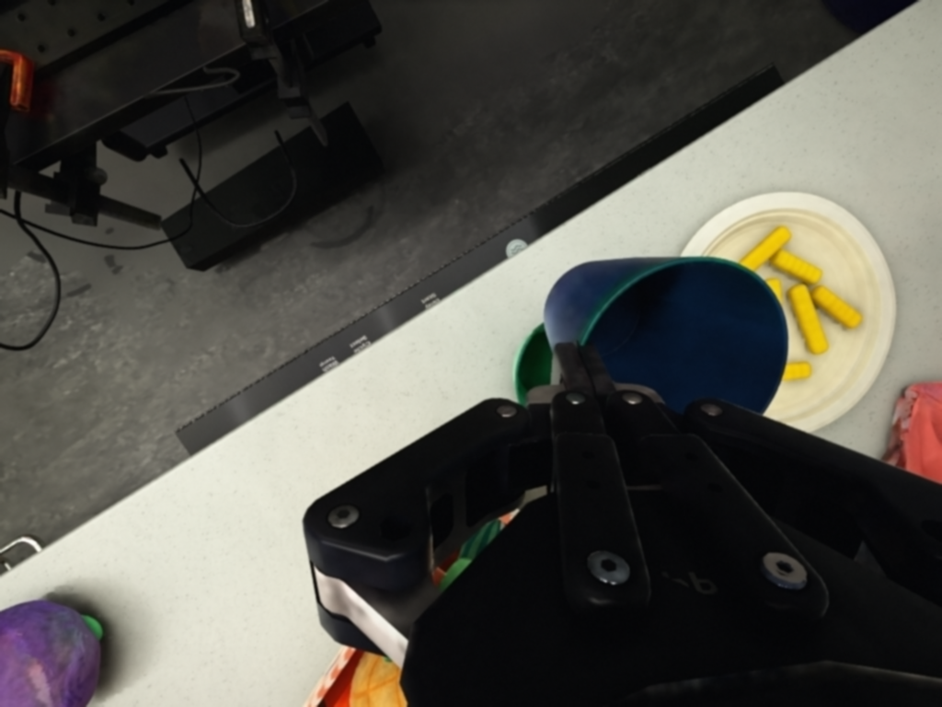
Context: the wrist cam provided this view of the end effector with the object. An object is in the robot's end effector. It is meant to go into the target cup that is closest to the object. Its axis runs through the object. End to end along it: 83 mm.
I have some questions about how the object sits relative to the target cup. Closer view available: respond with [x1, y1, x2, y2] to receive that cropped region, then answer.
[350, 110, 790, 550]
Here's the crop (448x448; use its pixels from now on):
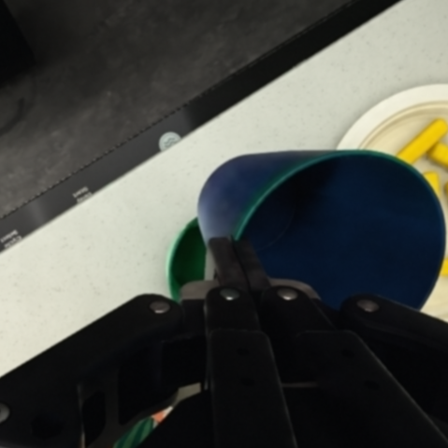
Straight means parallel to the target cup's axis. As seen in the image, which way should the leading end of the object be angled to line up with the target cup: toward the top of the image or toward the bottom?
bottom
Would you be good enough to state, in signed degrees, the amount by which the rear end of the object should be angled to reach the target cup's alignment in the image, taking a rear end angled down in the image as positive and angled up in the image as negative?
-14°
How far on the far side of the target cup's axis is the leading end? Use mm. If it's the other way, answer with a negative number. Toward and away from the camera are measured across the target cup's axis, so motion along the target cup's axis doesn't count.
-10.9
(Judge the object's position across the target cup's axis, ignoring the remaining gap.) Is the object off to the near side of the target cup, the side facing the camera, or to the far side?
near
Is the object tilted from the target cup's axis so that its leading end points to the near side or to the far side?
Near side
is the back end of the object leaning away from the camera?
yes
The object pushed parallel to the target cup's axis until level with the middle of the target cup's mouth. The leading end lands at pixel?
(232, 206)
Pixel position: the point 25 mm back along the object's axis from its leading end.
(268, 219)
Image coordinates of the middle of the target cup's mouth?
(239, 274)
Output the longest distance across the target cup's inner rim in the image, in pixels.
138
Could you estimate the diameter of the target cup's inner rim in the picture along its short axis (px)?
133
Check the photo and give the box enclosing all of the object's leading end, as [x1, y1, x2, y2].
[196, 153, 296, 254]
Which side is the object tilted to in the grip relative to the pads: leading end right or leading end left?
Left
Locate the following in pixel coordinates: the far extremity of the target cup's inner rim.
(304, 285)
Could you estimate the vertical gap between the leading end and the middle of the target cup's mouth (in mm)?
22.9
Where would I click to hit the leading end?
(247, 205)
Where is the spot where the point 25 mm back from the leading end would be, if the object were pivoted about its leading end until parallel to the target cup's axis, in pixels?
(266, 205)
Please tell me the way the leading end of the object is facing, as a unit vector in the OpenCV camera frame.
[-0.14, -0.33, 0.93]
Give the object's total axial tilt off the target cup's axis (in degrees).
15
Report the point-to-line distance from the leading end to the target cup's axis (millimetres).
37.1
